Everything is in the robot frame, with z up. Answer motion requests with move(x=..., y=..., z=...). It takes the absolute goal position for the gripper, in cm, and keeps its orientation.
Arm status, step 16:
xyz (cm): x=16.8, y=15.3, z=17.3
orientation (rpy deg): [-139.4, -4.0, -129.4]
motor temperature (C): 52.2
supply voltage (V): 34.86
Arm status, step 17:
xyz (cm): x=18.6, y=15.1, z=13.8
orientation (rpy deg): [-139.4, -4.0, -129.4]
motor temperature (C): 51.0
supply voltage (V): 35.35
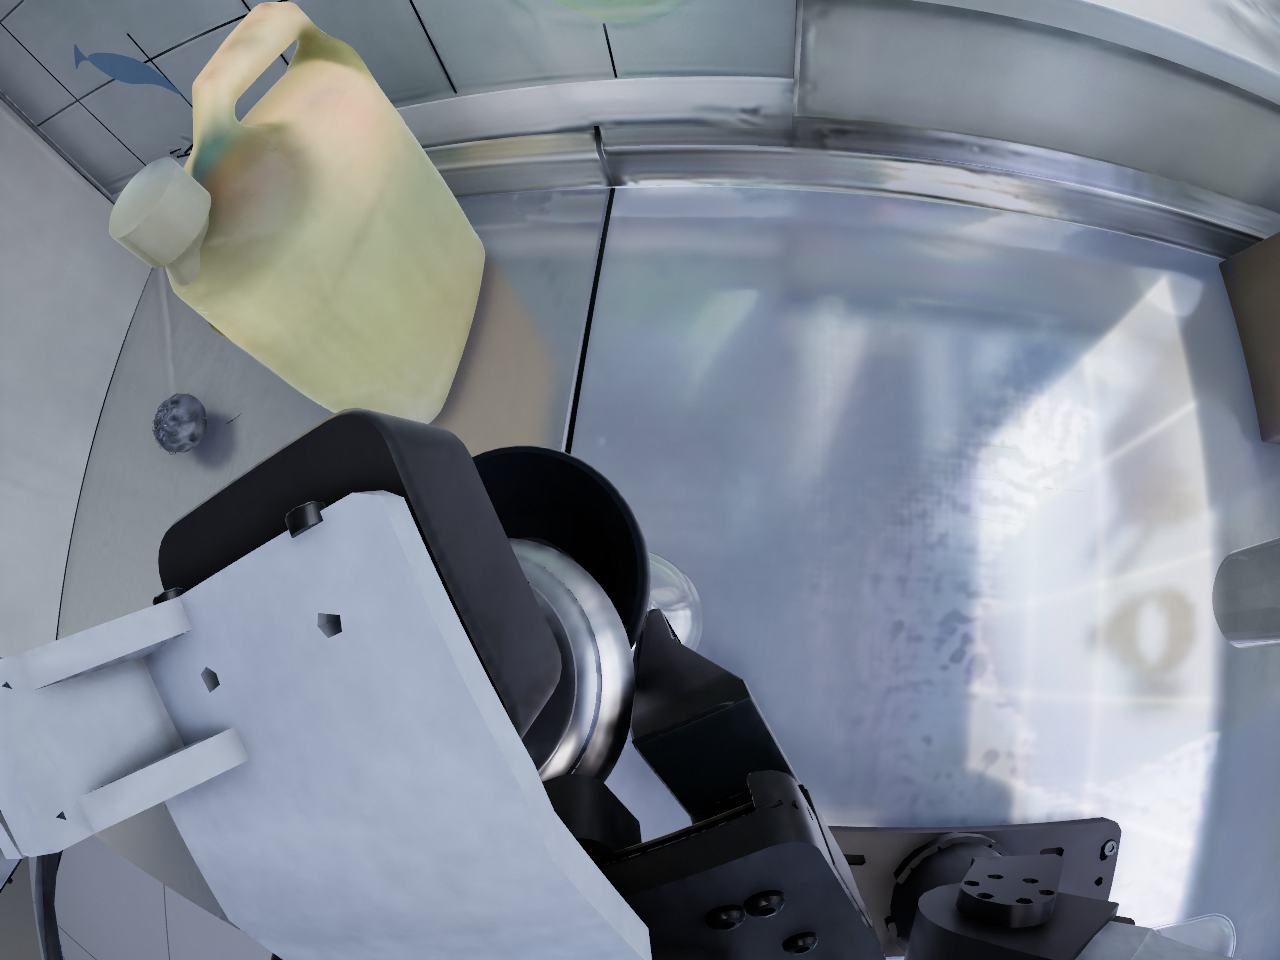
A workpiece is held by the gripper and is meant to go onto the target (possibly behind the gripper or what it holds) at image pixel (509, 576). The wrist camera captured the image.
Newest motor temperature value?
51.0 C

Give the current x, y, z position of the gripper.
x=18.6, y=15.1, z=13.8
